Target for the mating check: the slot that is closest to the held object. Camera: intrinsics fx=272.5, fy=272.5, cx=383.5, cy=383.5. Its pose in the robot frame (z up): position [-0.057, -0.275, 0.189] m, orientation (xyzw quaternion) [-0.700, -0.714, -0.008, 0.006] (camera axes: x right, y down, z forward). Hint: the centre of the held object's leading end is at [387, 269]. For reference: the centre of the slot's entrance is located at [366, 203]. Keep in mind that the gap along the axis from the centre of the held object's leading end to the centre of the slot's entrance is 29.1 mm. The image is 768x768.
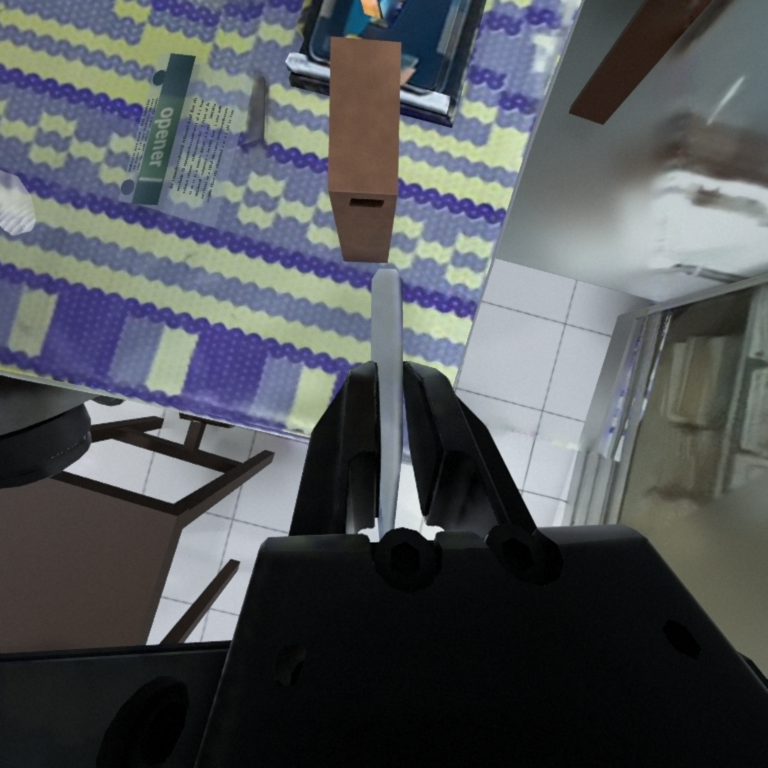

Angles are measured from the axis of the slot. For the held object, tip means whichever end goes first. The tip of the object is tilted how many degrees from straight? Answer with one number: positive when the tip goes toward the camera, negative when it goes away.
+9.4°
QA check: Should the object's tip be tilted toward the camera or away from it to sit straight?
The tip should be tilted 9.4° away from the camera.
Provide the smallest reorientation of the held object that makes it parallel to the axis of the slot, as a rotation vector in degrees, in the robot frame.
[0, -9, -1]
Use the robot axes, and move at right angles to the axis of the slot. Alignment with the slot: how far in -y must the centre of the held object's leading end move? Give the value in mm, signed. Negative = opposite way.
8.3
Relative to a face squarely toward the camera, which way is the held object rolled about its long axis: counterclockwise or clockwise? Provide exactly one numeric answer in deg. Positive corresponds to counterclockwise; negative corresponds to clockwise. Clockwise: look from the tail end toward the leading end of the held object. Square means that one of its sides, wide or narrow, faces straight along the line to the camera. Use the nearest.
-1.2
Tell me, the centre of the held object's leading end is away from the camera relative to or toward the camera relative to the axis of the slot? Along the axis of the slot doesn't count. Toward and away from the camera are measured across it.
Toward
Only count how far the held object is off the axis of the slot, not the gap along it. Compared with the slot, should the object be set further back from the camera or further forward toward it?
Further back
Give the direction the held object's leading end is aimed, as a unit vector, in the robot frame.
[-0.99, -0.02, 0.16]
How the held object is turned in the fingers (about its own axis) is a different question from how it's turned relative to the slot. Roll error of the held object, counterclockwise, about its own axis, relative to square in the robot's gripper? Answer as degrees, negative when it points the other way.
2.8
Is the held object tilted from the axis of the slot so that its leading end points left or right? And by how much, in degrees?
Left, 1.3 degrees
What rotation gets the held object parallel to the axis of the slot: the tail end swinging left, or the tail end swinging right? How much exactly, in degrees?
Left, 1.3 degrees
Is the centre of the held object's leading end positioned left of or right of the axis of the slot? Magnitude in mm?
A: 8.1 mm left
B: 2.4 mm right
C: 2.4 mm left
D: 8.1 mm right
D
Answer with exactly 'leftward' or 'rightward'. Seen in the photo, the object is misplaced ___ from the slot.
rightward
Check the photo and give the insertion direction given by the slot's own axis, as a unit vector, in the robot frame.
[-1.00, 0.00, 0.00]
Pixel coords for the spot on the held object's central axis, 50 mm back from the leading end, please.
[386, 407]
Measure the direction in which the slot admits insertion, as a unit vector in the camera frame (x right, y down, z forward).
[0.02, -1.00, 0.00]
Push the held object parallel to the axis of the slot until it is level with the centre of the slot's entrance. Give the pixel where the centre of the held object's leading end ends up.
[388, 186]
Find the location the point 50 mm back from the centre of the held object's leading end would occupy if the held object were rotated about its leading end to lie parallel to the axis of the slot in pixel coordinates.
[384, 411]
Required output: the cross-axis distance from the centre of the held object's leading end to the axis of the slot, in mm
12.6 mm
